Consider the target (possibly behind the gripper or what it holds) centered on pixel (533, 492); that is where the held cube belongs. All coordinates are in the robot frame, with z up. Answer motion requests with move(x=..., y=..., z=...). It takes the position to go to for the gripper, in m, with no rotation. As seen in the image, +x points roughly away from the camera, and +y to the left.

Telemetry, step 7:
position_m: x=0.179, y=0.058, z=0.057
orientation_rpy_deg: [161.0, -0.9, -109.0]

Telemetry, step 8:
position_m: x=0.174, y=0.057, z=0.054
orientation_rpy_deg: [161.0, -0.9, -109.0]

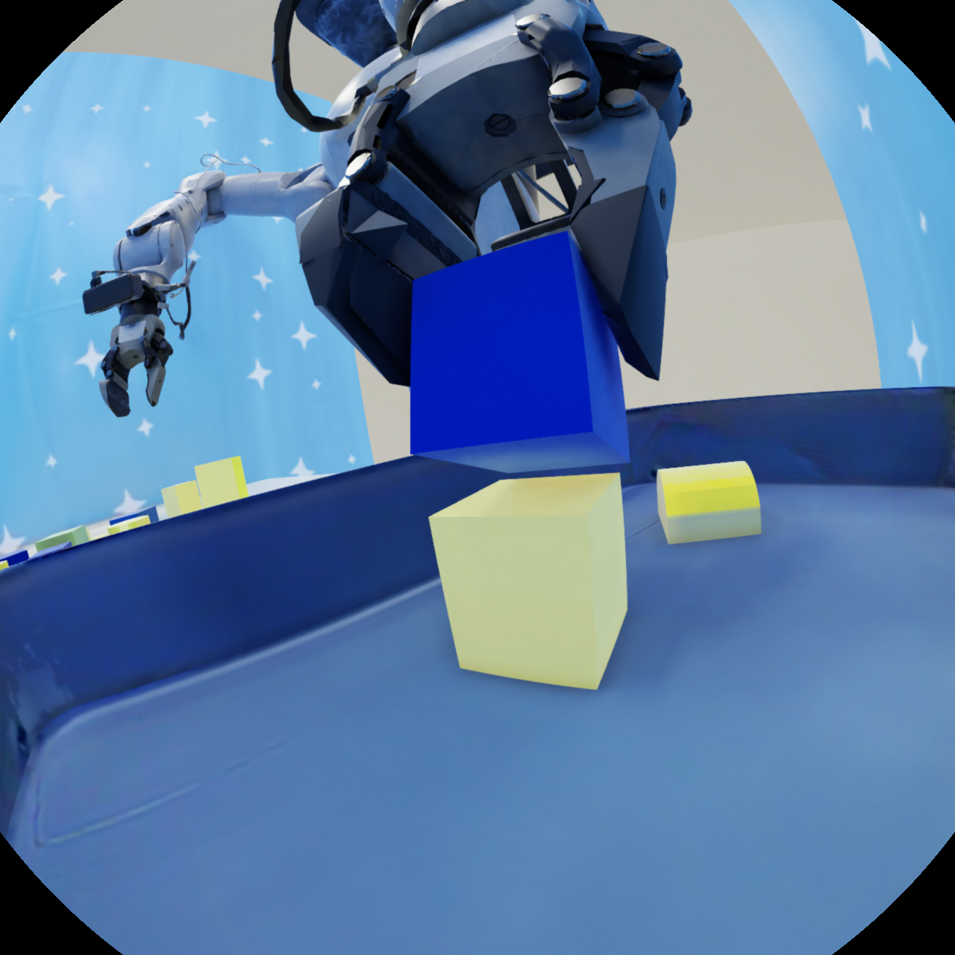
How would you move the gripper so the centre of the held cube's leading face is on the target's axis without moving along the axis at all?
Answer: move(x=0.178, y=0.059, z=0.054)

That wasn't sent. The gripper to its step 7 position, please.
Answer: move(x=0.179, y=0.058, z=0.057)
